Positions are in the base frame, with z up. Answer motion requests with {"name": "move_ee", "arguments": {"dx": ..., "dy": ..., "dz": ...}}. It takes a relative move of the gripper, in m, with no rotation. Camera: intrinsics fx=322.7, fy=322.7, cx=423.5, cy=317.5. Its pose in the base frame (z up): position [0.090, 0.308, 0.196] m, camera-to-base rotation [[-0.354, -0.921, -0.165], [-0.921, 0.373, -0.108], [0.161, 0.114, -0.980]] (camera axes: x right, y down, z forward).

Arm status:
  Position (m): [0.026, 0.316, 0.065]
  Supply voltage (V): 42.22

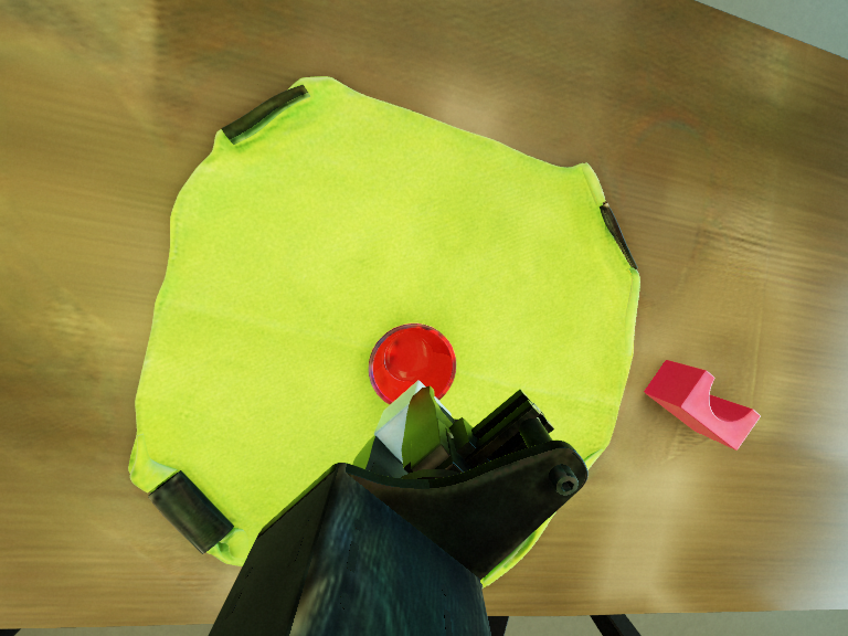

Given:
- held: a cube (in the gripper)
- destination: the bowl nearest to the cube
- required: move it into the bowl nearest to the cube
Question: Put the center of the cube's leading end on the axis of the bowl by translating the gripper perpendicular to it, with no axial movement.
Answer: {"name": "move_ee", "arguments": {"dx": 0.016, "dy": -0.007, "dz": 0.000}}
